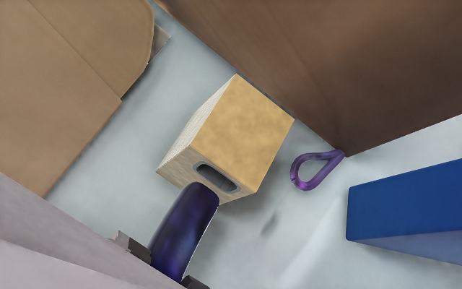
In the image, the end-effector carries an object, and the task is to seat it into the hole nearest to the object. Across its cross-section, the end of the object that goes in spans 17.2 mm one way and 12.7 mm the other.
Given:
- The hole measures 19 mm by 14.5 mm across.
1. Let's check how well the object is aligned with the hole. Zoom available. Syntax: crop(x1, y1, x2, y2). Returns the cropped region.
crop(100, 139, 250, 289)
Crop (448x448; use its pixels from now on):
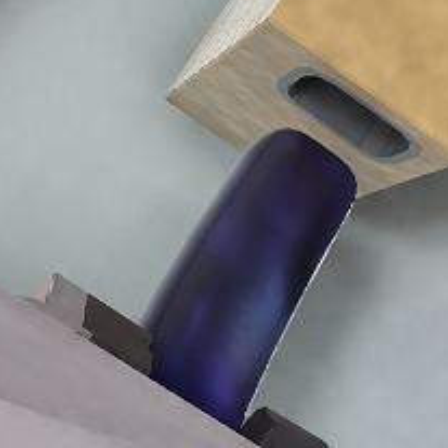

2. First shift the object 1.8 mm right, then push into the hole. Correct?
Not yet. Swing the object's rear end 4 degrees away from the camera, pivoting on its leading end. Then make that move, and guide it straight in.

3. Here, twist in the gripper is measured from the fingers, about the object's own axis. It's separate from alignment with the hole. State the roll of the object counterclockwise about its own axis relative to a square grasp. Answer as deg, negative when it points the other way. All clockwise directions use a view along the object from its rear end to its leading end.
-2

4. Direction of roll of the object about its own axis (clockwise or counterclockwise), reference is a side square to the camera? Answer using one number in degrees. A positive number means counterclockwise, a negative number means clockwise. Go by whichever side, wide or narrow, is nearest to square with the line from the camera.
-14
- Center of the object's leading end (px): (314, 150)
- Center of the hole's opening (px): (347, 117)
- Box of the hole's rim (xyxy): [287, 75, 410, 157]
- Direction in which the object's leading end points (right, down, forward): [0.43, -0.75, 0.50]
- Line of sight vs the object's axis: 67 degrees
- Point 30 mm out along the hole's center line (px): (244, 293)
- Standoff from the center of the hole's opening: 7.0 mm
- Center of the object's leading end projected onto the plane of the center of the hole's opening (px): (337, 111)
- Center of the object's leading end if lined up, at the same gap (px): (324, 156)
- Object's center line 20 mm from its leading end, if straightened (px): (244, 267)
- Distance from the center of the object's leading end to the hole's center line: 1.8 mm
